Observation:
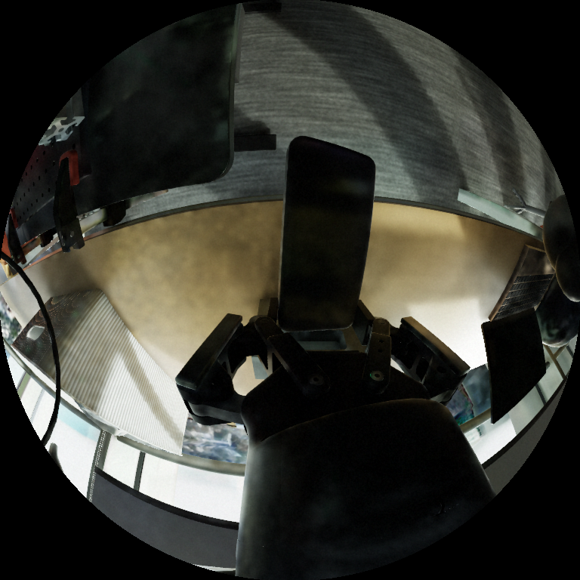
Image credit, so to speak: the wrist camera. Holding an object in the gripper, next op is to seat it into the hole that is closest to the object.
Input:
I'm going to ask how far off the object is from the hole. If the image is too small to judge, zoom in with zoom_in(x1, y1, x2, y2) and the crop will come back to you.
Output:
zoom_in(190, 110, 500, 420)
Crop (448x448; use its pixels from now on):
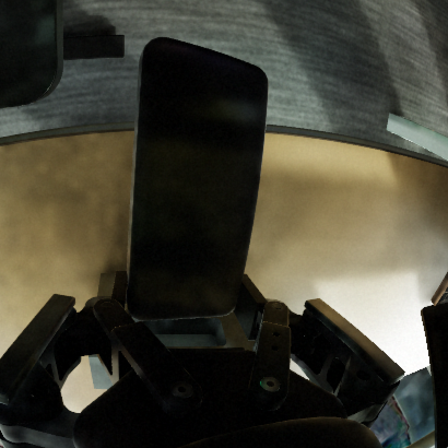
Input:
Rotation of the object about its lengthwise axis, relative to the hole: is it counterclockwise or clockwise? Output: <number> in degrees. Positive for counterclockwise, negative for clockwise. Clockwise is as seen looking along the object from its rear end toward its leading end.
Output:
5
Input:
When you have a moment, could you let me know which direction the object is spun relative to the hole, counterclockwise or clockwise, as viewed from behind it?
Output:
Counterclockwise
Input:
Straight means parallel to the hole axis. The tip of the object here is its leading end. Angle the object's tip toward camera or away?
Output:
away
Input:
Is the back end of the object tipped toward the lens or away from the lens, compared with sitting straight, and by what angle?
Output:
Away from the lens, 11°
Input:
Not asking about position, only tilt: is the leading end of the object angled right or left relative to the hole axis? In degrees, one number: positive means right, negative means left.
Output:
3
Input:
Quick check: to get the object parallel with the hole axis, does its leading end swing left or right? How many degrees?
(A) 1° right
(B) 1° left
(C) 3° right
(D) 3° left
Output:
D
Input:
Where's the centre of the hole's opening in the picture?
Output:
(173, 331)
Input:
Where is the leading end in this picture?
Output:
(179, 310)
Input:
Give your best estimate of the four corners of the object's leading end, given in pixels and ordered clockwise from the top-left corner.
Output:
(132, 303), (217, 300), (227, 318), (134, 322)
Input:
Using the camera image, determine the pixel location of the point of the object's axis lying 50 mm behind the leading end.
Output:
(189, 231)
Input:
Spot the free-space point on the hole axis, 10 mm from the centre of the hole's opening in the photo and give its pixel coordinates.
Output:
(175, 321)
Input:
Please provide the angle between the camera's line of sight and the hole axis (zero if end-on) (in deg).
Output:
39°
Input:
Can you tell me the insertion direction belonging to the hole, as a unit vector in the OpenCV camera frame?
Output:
[-0.05, 0.79, 0.61]
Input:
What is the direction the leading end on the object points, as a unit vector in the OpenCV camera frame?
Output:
[-0.05, 0.89, 0.44]
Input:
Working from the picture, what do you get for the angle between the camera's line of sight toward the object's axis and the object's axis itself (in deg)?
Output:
54°
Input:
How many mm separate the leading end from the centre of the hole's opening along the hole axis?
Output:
20.6 mm
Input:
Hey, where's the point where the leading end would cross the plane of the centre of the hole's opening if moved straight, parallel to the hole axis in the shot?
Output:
(175, 332)
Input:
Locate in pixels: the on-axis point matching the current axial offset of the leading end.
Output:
(178, 310)
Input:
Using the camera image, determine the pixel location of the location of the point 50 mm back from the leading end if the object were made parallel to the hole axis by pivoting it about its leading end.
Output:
(192, 239)
